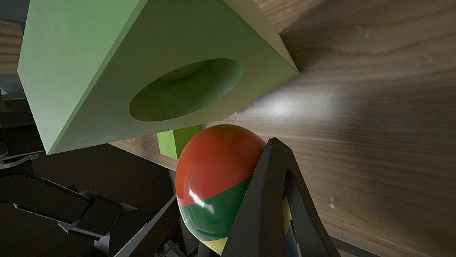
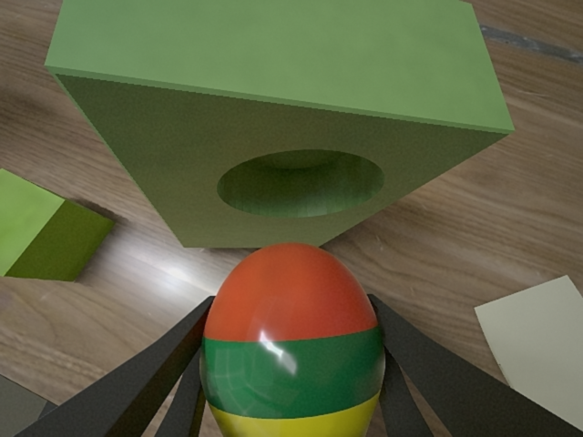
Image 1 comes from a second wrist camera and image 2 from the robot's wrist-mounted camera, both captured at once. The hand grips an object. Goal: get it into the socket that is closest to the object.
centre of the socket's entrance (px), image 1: [191, 96]
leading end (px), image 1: [205, 129]
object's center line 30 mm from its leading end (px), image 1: [228, 177]
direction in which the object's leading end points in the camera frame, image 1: [-0.44, -0.89, 0.09]
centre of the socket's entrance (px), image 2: [300, 193]
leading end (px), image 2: [287, 244]
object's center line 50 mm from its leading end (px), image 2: [294, 393]
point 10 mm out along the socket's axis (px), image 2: [301, 217]
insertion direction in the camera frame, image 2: [-0.05, -0.96, 0.29]
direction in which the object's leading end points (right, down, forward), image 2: [-0.05, -0.96, 0.28]
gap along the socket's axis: 19 mm
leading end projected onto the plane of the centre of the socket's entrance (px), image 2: [285, 197]
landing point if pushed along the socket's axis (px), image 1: [192, 100]
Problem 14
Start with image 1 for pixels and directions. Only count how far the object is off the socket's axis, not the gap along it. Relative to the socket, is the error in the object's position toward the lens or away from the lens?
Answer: Away from the lens
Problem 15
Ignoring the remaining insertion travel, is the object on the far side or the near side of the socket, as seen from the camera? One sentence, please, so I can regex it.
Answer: It is on the far side.
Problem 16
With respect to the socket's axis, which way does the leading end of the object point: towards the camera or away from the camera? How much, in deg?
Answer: 0 degrees
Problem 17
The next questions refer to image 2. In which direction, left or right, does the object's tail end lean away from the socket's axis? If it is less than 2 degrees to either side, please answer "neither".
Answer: neither
